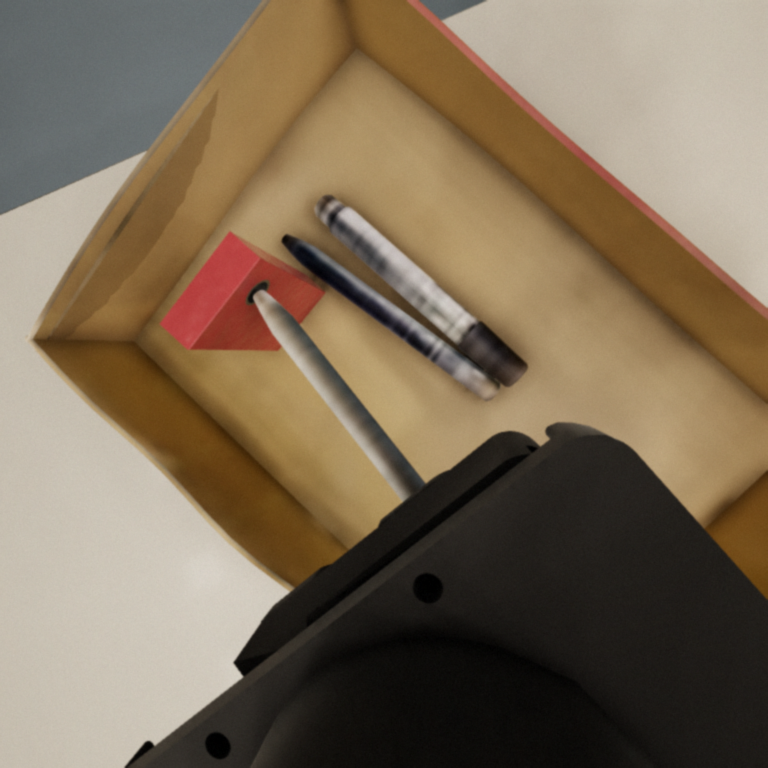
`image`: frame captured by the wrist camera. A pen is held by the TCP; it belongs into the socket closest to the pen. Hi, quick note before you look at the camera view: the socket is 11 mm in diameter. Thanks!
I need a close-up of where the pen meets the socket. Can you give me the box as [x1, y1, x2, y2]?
[210, 230, 320, 340]
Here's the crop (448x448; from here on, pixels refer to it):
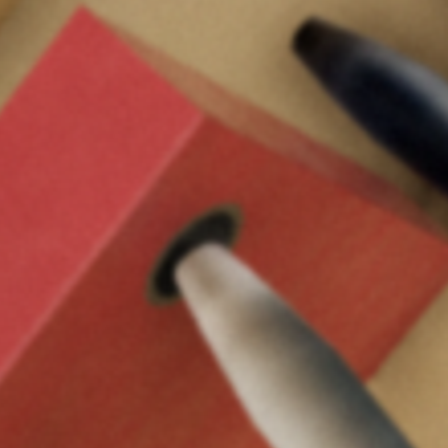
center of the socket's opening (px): (194,255)
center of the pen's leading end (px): (199,264)
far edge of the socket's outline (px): (211,270)
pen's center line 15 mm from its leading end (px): (285,373)
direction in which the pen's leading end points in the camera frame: [-0.62, -0.76, 0.18]
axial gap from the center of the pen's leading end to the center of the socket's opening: 2.5 mm
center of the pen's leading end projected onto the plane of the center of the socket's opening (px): (181,247)
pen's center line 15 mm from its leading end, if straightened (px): (308,361)

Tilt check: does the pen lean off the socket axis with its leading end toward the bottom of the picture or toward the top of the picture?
up

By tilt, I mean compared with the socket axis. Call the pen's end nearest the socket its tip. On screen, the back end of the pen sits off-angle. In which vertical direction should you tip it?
Up

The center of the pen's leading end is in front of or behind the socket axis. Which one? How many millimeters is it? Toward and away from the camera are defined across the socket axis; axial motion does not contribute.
in front, 3.6 mm

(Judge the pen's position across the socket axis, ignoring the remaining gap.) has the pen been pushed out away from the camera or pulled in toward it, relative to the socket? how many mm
pulled in toward the camera, 3.6 mm

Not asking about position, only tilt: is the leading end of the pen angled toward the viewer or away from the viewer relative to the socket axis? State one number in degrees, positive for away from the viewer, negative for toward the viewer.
7.2

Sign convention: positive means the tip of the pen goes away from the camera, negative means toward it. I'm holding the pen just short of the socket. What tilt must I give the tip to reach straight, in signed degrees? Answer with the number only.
-7.2
